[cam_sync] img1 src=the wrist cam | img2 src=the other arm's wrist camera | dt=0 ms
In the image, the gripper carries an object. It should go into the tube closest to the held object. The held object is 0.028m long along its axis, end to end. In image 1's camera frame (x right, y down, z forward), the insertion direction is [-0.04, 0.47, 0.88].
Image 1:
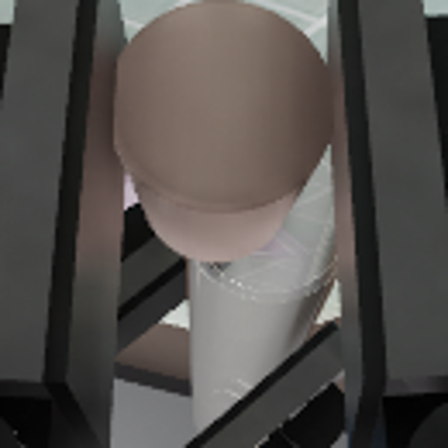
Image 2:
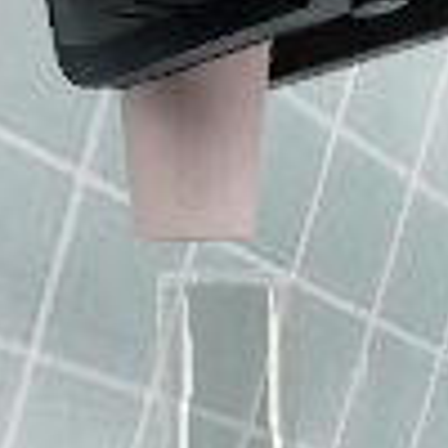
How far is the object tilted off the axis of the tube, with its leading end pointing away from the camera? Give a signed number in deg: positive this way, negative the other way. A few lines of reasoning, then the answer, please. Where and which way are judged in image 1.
If it were straight, the object would be seen about 17° from end-on
It's seen about 17° from end-on
Its rear end leans 17 - 17 = 0°
=> 0
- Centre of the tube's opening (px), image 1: (270, 213)
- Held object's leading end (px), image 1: (215, 193)
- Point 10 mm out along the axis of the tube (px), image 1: (276, 186)
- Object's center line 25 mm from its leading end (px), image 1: (220, 110)
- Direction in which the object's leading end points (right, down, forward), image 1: [-0.05, 0.47, 0.88]
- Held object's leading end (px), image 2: (193, 239)
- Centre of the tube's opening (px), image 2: (229, 273)
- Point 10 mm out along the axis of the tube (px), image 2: (229, 195)
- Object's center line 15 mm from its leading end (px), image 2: (192, 113)
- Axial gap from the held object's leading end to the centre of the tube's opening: 4.5 mm
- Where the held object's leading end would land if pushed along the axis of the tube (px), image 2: (193, 275)
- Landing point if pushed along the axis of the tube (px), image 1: (215, 205)
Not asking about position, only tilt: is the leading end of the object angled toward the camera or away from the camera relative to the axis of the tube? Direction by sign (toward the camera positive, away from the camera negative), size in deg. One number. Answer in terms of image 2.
0
